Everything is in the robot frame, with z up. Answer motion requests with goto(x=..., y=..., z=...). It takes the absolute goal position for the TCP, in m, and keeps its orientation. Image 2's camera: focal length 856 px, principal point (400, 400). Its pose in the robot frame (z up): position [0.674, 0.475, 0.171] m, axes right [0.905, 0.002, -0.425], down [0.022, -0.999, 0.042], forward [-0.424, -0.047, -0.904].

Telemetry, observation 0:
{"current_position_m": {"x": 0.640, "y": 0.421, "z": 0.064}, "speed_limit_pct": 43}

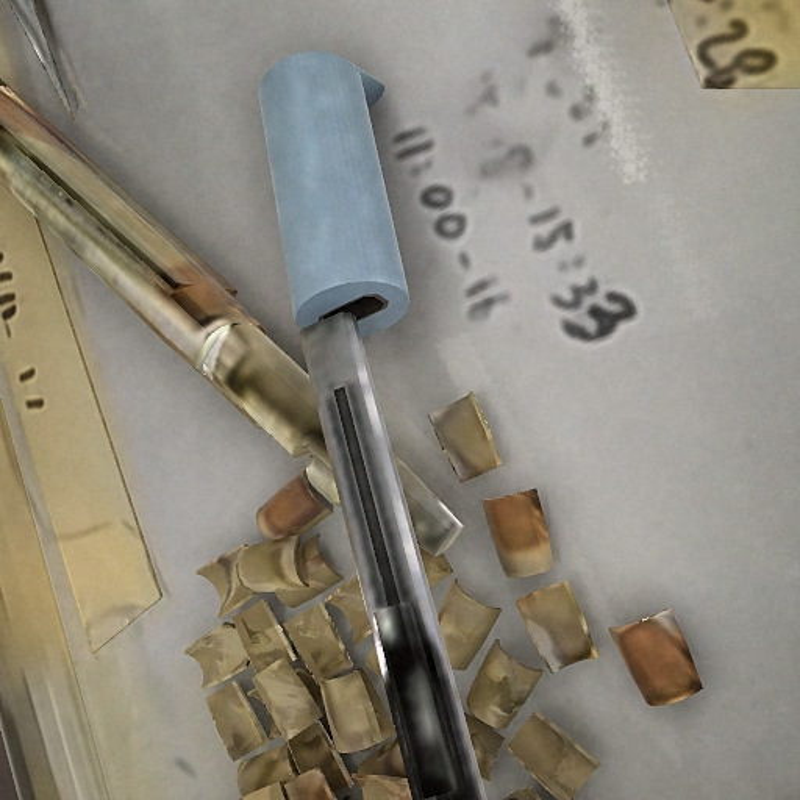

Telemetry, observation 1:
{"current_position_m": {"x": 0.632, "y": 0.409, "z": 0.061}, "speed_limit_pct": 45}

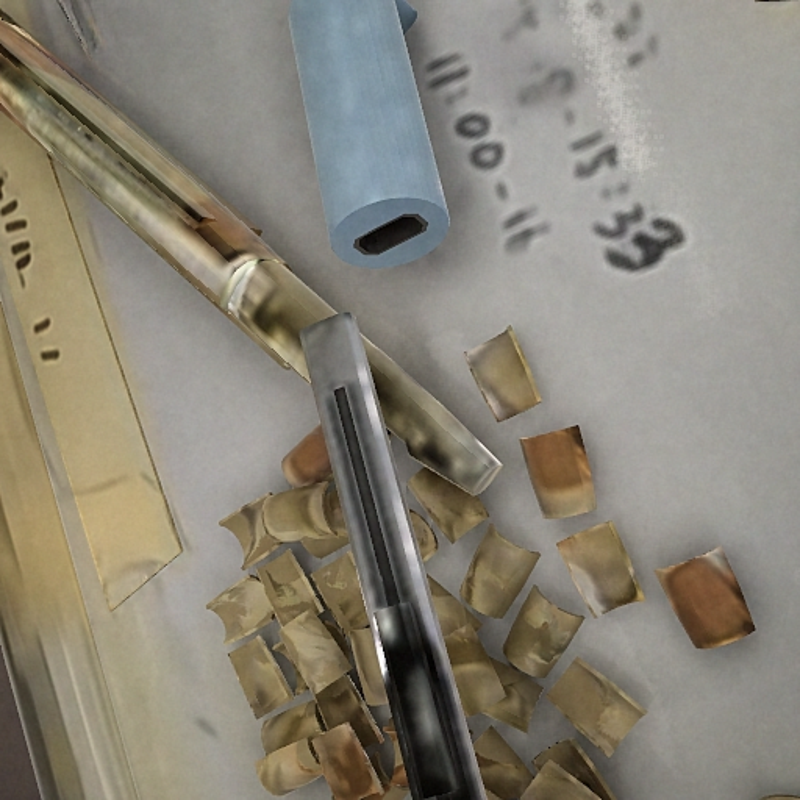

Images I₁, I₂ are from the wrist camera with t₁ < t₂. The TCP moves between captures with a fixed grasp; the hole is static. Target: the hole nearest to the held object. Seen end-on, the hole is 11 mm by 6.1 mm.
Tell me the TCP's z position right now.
0.061
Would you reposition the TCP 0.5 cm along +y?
goto(x=0.632, y=0.414, z=0.061)
